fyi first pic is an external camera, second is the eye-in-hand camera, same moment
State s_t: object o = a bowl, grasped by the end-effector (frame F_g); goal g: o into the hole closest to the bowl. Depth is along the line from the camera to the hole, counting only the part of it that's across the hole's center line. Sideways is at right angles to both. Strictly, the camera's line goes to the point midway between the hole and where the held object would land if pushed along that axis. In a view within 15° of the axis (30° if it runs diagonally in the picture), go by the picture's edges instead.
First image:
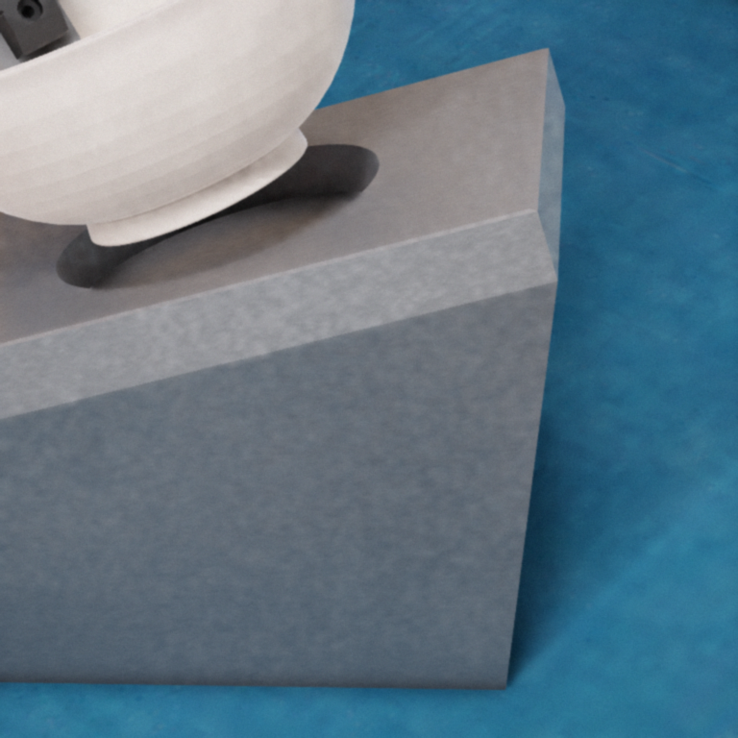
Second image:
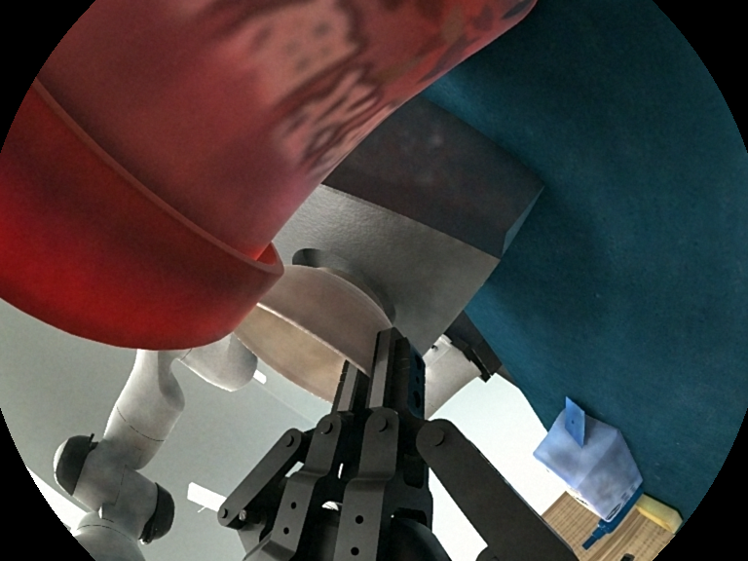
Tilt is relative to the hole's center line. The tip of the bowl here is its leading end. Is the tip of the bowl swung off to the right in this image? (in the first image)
Yes.
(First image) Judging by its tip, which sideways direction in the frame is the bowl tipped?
Right
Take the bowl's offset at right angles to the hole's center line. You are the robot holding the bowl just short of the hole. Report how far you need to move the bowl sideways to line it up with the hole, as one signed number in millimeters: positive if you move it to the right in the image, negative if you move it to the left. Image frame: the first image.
+2.4 mm
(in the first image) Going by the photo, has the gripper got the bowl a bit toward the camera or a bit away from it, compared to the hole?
A bit away from the camera, 6.1 mm.
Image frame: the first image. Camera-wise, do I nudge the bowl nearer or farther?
nearer
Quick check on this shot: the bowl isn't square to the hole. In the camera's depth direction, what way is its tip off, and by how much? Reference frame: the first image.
Toward the camera, 3°
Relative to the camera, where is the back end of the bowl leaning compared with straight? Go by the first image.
Away from the camera
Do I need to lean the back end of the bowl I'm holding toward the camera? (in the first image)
Yes.
